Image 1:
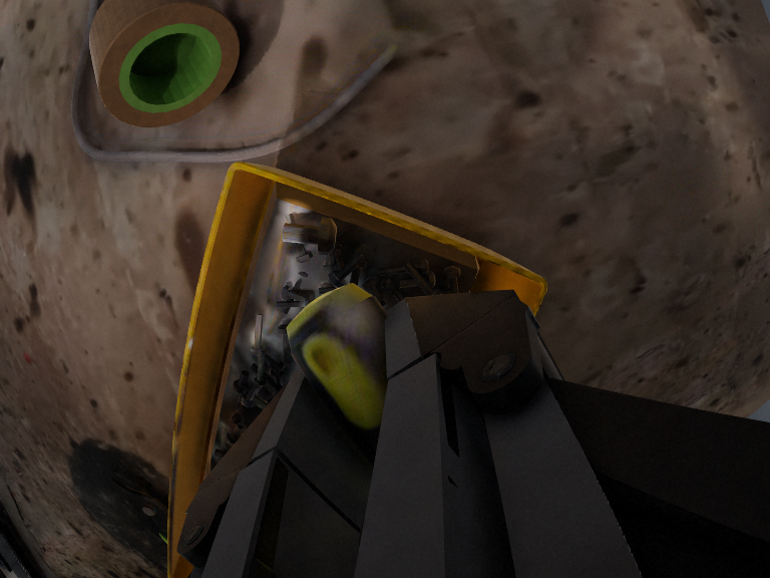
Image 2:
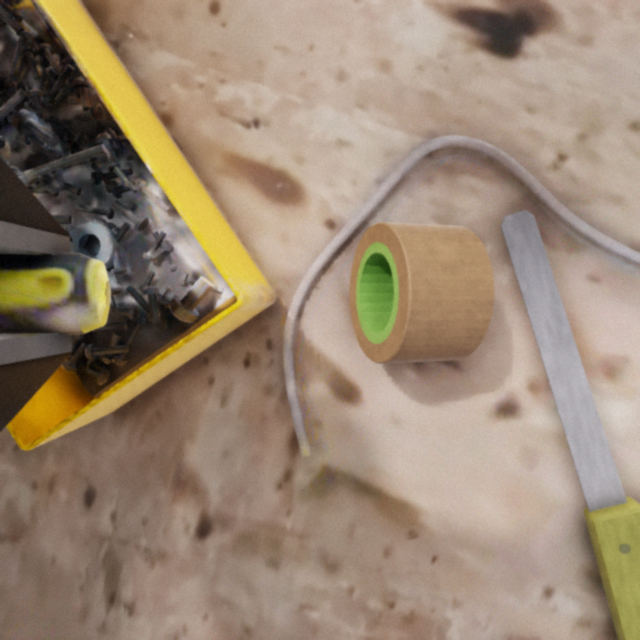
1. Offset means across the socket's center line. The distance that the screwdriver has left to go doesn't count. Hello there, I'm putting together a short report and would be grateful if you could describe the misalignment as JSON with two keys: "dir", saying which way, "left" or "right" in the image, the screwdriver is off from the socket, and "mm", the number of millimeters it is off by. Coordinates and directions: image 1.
{"dir": "right", "mm": 4.0}
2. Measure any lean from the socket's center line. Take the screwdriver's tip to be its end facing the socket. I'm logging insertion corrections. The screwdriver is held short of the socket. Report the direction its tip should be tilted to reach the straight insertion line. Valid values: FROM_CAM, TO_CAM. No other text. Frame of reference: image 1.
FROM_CAM
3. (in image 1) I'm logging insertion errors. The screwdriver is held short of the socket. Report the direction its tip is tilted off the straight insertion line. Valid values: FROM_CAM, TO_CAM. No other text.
TO_CAM
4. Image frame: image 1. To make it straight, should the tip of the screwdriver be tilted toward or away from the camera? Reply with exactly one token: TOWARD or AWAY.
AWAY
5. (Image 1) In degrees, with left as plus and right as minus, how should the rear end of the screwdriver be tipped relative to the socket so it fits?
+2°
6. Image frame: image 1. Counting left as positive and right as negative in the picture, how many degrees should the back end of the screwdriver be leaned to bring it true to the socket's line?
2°
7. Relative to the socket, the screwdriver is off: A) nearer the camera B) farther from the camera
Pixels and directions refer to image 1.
B
